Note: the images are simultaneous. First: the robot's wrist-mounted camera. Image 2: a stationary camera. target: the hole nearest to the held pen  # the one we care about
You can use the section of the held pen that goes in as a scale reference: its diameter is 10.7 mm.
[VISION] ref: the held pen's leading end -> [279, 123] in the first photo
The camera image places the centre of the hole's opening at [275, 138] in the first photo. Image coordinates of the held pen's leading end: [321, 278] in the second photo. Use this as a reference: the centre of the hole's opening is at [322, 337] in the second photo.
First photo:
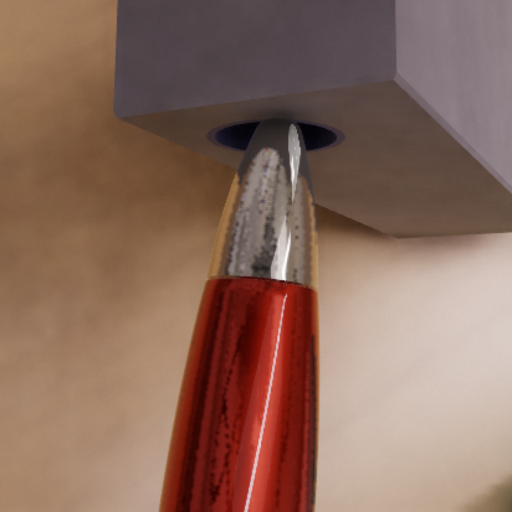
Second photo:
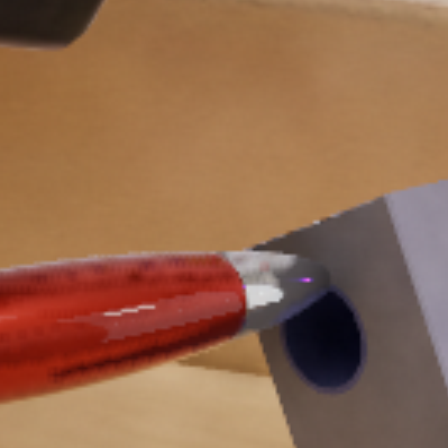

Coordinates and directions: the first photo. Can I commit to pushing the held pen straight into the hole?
Not yet. Tilt the held pen's tail end 5° right and 2° farther from the camera, pivoting on its leading end. Shift the held pen 7.3 mm farther from the camera. Then slide it straight in.
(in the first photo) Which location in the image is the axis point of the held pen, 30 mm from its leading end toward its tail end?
[245, 459]
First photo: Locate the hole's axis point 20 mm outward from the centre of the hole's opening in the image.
[274, 339]
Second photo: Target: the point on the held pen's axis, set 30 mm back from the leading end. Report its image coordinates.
[104, 319]
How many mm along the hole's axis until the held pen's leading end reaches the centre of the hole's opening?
0.5 mm
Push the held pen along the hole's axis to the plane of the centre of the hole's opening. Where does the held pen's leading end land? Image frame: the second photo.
[324, 277]
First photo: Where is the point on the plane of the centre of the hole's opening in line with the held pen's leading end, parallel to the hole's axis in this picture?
[279, 117]
